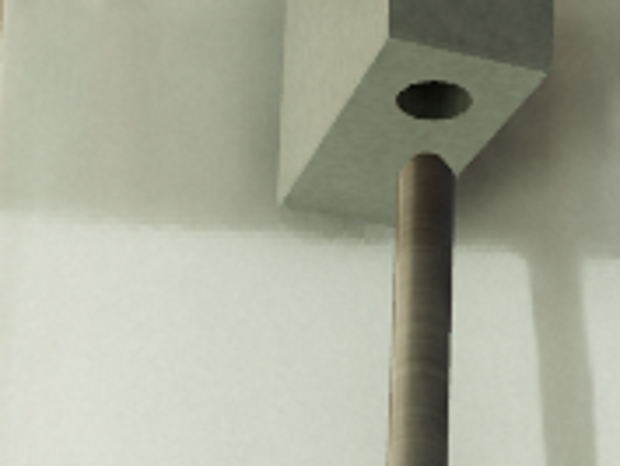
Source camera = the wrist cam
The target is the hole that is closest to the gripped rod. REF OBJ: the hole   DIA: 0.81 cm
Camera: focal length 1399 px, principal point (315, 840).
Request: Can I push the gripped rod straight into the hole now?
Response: Not yet. Tilt the gripped rod's back end 14.3° to the far side, pivoting on its leading end. Move the gripped rod 5.5 mm to the far side. Then push it straight in.
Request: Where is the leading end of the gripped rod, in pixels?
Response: (426, 163)
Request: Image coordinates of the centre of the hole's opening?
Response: (433, 101)
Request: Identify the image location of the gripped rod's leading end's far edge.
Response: (426, 182)
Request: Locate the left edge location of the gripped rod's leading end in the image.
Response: (400, 163)
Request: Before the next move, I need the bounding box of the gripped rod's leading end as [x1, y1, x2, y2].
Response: [400, 145, 452, 182]
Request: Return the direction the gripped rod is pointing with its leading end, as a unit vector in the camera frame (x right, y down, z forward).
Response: [0.05, -0.97, 0.24]
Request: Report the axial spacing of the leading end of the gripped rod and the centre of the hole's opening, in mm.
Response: 9.3
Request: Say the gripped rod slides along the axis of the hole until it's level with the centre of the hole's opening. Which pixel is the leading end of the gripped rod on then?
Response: (430, 73)
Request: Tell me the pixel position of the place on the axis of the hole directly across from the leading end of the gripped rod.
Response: (429, 188)
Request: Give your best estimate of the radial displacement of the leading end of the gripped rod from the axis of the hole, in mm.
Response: 5.5
